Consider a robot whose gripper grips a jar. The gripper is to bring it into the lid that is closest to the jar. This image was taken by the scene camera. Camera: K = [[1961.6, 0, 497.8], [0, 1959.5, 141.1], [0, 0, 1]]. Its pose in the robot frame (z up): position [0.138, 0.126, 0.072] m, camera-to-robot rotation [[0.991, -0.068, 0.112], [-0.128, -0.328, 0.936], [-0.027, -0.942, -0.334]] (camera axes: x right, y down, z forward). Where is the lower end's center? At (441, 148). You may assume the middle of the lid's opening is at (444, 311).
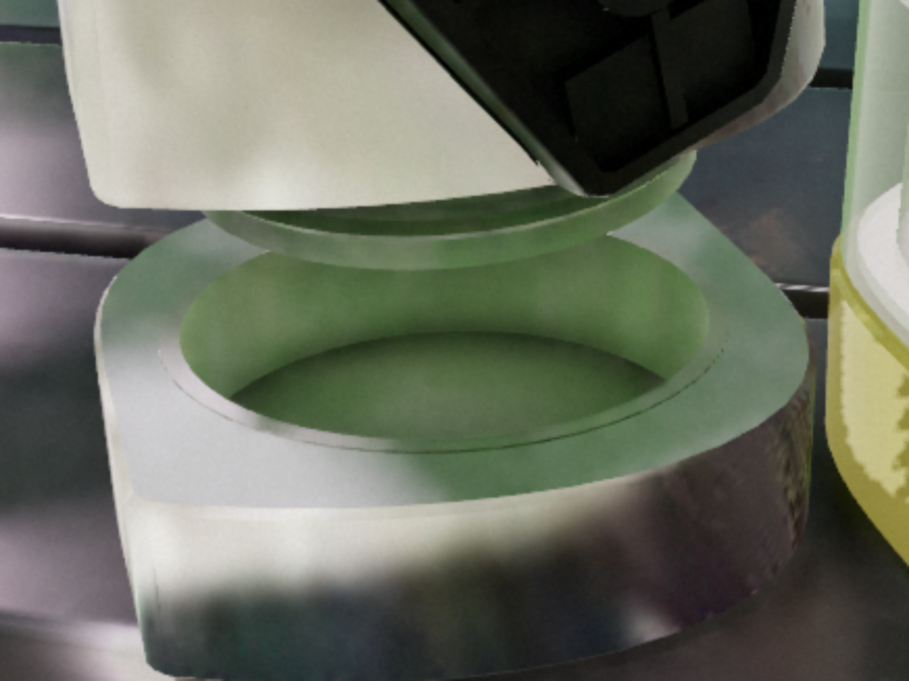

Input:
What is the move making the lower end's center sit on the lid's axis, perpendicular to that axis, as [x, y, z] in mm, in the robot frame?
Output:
[-0.2, 0.3, 0.0]
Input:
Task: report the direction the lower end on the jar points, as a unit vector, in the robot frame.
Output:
[0.04, 0.09, -1.00]
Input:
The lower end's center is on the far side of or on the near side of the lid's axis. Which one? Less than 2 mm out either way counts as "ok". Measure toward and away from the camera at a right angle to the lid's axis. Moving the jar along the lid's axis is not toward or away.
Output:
ok
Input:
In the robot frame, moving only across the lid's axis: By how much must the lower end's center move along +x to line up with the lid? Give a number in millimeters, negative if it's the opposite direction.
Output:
0
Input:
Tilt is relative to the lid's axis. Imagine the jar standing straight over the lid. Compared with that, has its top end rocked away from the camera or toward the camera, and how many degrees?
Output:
Toward the camera, 5 degrees.
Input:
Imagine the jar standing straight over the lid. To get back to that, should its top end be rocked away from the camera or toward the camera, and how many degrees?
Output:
Away from the camera, 5 degrees.
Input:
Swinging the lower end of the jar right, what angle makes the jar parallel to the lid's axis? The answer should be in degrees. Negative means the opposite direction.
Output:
-2
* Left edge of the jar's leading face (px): (186, 164)
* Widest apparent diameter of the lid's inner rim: 527 px
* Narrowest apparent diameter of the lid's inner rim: 216 px
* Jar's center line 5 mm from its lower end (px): (436, 82)
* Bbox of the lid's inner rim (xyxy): [183, 214, 709, 435]
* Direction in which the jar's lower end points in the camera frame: [0.05, 0.91, 0.42]
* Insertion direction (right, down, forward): [0.03, 0.94, 0.33]
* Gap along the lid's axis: 13 mm
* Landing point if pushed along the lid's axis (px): (447, 312)
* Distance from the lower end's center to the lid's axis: 0 mm
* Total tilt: 5°
